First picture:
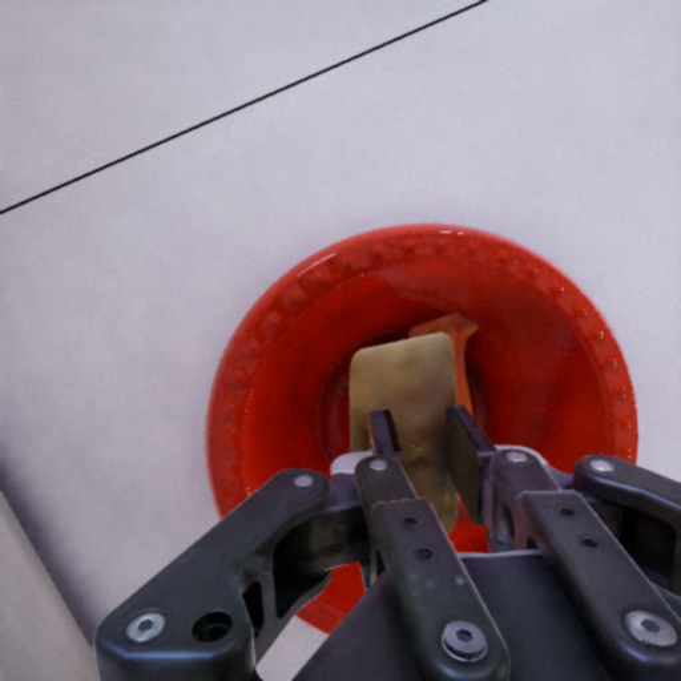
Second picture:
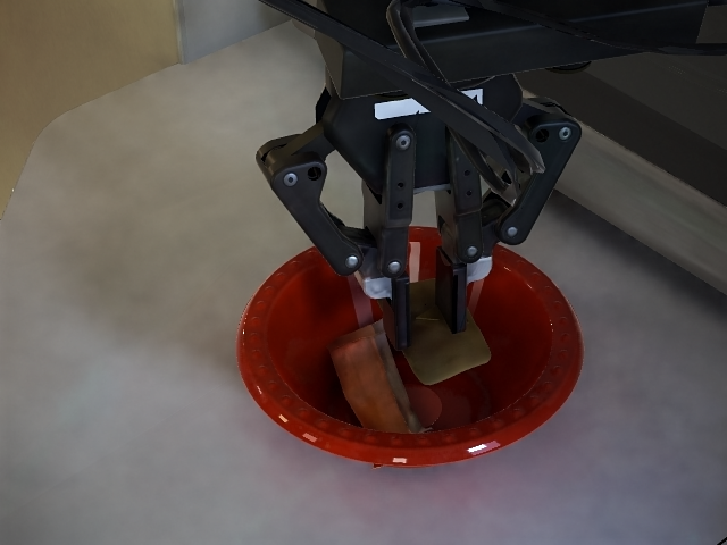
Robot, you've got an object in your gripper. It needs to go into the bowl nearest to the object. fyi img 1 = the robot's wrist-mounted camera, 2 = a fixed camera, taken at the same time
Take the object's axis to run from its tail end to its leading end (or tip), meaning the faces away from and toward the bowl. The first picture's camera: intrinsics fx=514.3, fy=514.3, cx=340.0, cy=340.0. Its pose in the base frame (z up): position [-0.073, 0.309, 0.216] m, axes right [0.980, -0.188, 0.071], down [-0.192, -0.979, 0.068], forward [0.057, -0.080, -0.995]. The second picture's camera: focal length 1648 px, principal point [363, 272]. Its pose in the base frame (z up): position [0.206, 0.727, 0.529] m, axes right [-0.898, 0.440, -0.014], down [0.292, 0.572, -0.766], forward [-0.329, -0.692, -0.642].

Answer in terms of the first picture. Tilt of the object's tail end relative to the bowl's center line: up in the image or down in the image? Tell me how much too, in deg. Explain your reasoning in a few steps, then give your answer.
Leading end at [403, 435]
10 mm back along its center line: [409, 444]
If it were straight, that would be at [409, 443]
The difference has a component of 0.7 px down in the image
At about 3.16 px/mm, that's 0.7 / 3.16 = 0.2 mm
Its tail end leans asin(0.2 / 10) = 1° that way, so its leading end points up in the image
Answer: 1° down
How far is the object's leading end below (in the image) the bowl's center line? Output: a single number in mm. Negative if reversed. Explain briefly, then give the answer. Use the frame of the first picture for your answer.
Leading end at [403, 435], bowl at [430, 445]
Gap along the axis ≈ 1.0 mm
Pushed straight in, it lands at [402, 434]
Its miss has a component of 11.5 px up in the image
Scale that way ≈ 2.95 px/mm
Offset = 11.5 / 2.95 = 3.9 mm
Answer: -3.9
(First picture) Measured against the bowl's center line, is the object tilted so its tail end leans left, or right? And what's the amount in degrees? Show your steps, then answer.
Leading end at [403, 435]
10 mm back along its center line: [409, 444]
If it were straight, that would be at [409, 443]
The difference has a component of 0.4 px right
At about 3.17 px/mm, that's 0.4 / 3.17 = 0.1 mm
Its tail end leans asin(0.1 / 10) = 1° that way, so its leading end points left
Answer: 1° right
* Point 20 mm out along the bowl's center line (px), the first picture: [447, 464]
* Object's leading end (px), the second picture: [433, 330]
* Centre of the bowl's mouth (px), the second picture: [409, 330]
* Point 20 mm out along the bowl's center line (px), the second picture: [409, 295]
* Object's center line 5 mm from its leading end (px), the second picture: [433, 321]
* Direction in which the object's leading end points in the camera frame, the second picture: [0.03, 0.78, 0.63]
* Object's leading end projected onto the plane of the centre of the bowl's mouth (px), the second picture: [433, 332]
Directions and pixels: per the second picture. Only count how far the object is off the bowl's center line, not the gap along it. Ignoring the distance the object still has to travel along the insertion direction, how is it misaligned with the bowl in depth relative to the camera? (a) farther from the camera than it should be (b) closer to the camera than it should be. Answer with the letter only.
b
